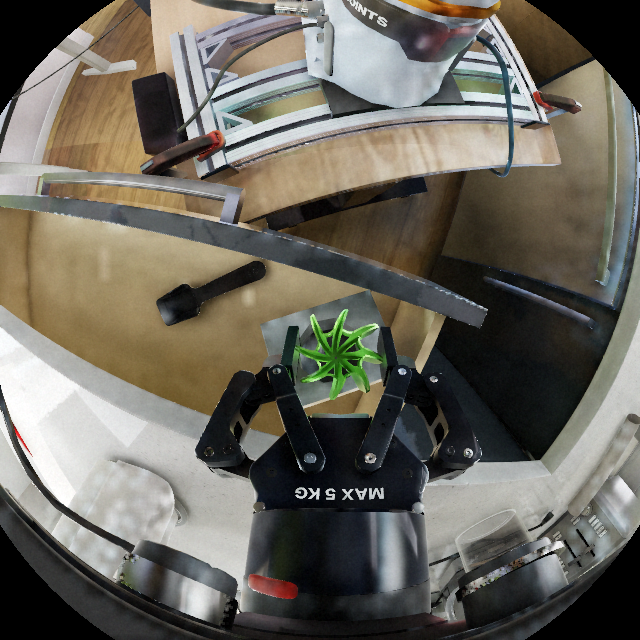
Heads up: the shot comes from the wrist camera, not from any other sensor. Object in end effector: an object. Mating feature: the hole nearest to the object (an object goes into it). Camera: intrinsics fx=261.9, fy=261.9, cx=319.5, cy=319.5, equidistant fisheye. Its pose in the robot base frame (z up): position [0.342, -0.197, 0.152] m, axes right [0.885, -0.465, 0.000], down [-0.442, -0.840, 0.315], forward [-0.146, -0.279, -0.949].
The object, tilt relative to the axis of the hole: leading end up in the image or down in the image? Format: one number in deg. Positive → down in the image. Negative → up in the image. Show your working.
Leading end at [336, 358]
50 mm back along its center line: [340, 353]
If it were straight, that would be at [339, 341]
The difference has a component of 12.0 px down in the image
At about 1.55 px/mm, that's 12.0 / 1.55 = 7.7 mm
Its back end leans asin(7.7 / 50) = 9° that way, so its leading end points up in the image
=> -9

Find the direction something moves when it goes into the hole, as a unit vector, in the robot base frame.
[-0.27, -0.56, -0.78]

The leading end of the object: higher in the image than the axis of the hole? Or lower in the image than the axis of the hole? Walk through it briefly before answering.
Leading end at [336, 358], hole at [329, 349]
Gap along the axis ≈ 15.6 mm
Pushed straight in, it lands at [335, 361]
Its miss has a component of 12.6 px down in the image
Scale that way ≈ 1.11 px/mm
Offset = 12.6 / 1.11 = 11.4 mm
=> lower

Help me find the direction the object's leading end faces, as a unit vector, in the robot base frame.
[-0.23, -0.44, -0.87]

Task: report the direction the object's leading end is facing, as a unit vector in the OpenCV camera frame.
[0.01, 0.20, 0.98]

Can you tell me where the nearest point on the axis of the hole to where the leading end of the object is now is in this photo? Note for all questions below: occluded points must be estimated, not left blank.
[329, 344]

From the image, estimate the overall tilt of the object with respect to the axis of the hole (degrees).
9 degrees
